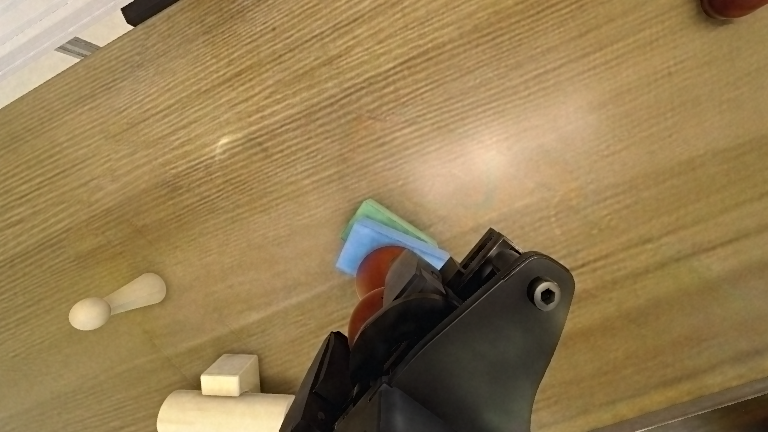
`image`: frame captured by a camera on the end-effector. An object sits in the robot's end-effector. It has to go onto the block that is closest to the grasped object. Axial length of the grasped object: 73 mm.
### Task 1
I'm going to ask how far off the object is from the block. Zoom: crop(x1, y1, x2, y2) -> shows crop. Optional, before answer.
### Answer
crop(300, 170, 520, 390)
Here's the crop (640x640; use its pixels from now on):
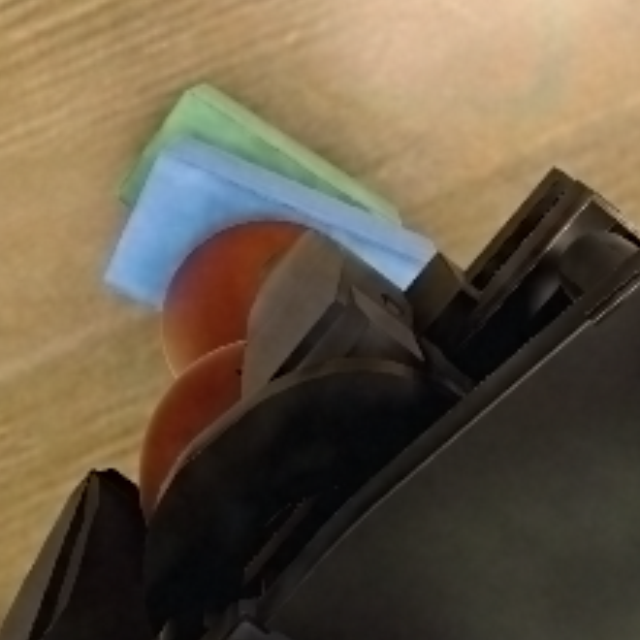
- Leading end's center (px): (270, 324)
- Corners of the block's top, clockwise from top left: (152, 148), (451, 275), (388, 412), (97, 286)
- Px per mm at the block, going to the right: 5.3
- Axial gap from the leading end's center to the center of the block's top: 6 mm
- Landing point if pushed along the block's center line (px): (272, 314)

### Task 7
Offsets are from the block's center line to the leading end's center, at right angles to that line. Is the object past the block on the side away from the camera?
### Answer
Yes

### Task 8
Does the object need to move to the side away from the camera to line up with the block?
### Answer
No

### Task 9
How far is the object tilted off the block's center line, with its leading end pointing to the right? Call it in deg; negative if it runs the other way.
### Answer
-4
